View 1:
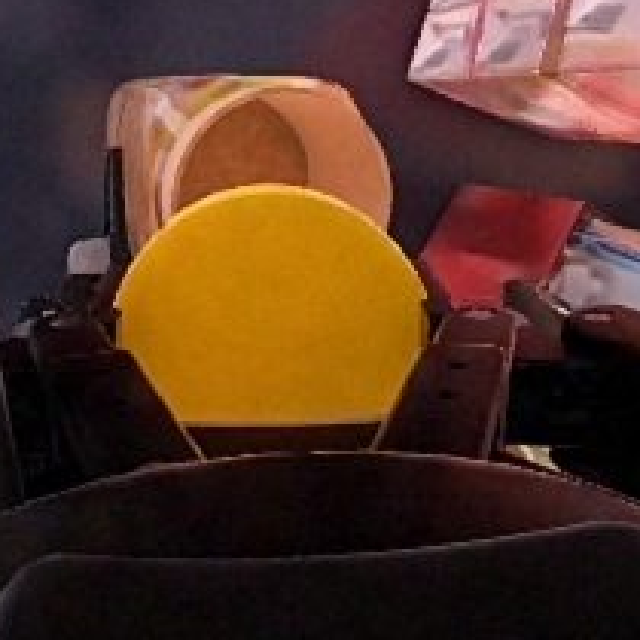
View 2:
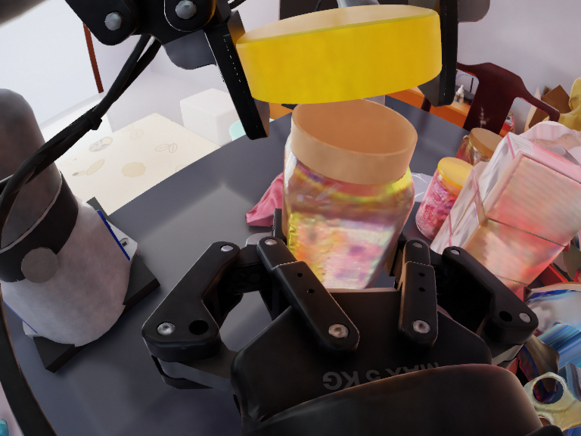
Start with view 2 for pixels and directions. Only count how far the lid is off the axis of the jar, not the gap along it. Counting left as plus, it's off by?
7.6 mm
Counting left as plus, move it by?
-7.6 mm
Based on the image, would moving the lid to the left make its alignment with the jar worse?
Yes
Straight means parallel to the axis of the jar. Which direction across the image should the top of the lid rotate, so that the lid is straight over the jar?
Right
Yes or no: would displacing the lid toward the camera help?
No
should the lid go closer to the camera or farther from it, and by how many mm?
farther from the camera, 24.1 mm
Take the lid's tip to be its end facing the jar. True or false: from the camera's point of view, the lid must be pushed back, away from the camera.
True
